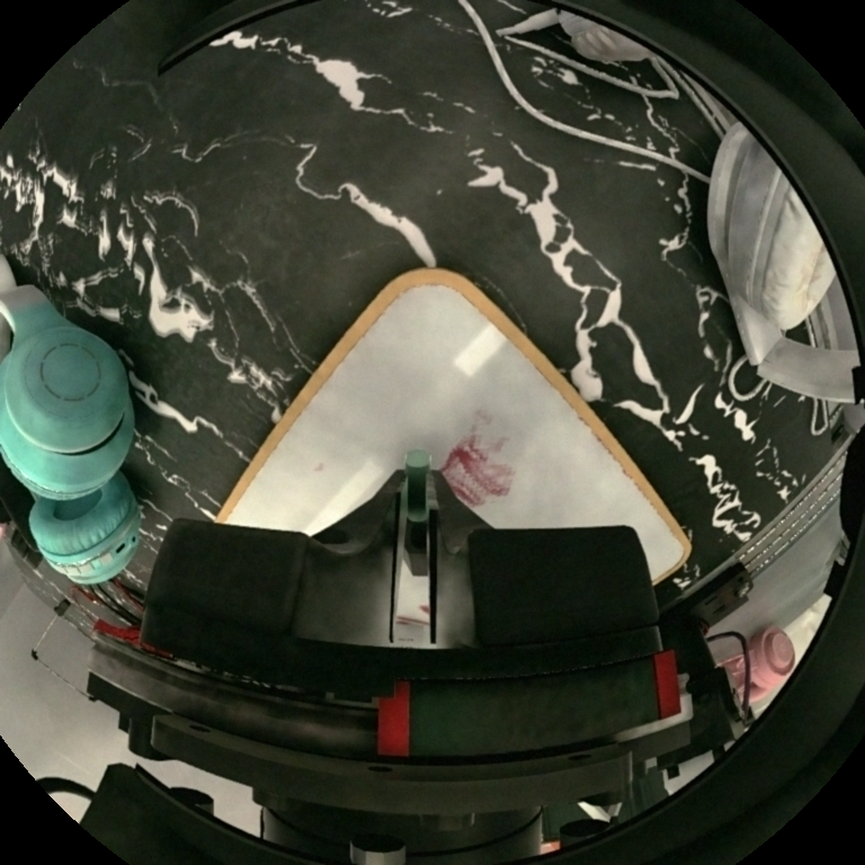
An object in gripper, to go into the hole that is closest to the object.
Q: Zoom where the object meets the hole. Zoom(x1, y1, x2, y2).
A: zoom(340, 430, 500, 590)
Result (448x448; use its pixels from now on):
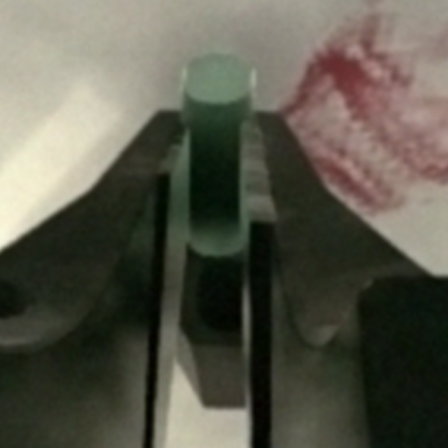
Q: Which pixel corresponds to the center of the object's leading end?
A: [217, 230]
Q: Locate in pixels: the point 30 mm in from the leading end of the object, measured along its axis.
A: [217, 74]
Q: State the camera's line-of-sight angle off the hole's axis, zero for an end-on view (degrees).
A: 29°
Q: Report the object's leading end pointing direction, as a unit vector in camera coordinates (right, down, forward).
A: [-0.02, 0.85, 0.52]
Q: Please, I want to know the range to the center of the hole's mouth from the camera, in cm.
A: 17.9 cm
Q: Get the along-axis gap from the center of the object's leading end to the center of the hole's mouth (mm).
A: 21 mm
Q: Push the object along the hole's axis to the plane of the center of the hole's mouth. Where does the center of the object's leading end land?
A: [226, 294]
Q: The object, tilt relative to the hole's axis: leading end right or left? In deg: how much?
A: Left, 5°
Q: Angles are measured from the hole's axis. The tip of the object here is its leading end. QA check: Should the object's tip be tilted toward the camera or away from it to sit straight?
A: The tip should be tilted 12° away from the camera.
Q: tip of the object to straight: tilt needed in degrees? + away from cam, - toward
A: +12°
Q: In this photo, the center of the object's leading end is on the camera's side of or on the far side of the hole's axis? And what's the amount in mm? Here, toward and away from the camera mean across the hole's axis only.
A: 0 mm
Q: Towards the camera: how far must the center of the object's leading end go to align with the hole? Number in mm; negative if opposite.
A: 0
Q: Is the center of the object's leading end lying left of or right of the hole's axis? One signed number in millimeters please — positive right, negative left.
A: 0
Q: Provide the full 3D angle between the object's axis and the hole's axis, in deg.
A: 13°
